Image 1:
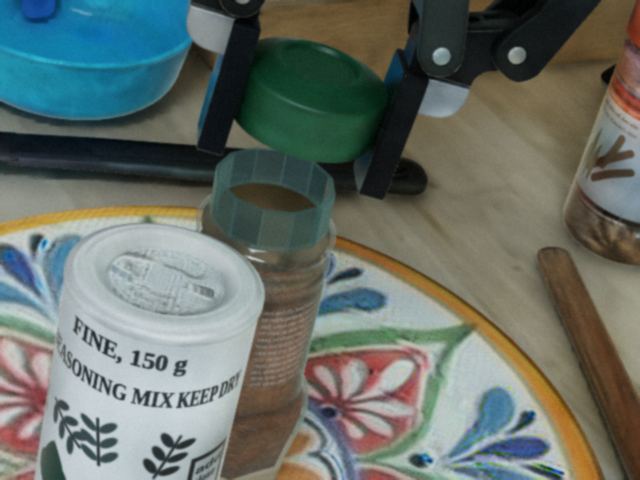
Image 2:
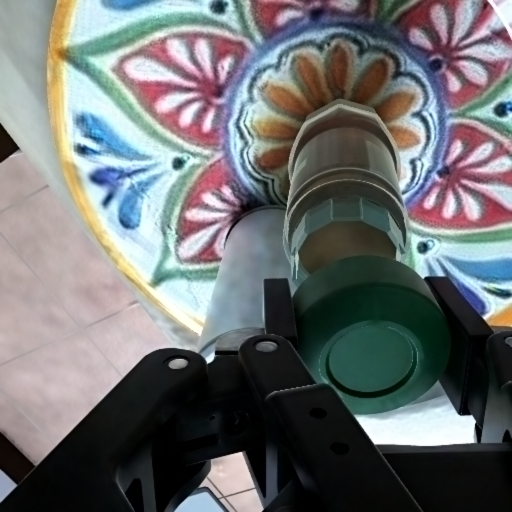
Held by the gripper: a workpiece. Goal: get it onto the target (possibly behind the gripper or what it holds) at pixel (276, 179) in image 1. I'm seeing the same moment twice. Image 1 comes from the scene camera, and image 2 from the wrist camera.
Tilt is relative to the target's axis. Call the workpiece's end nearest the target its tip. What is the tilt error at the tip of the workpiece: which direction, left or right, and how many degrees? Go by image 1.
Left, 6°

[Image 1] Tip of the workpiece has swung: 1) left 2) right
1

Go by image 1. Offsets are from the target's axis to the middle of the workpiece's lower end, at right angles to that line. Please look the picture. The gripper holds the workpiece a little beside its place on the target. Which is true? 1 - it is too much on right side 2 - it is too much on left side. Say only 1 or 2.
1

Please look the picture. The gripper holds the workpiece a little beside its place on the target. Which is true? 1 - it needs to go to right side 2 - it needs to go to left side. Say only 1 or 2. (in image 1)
2

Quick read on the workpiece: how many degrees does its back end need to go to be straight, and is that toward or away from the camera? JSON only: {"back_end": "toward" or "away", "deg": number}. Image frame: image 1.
{"back_end": "toward", "deg": 3}

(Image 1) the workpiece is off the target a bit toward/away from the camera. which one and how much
toward, 3 mm
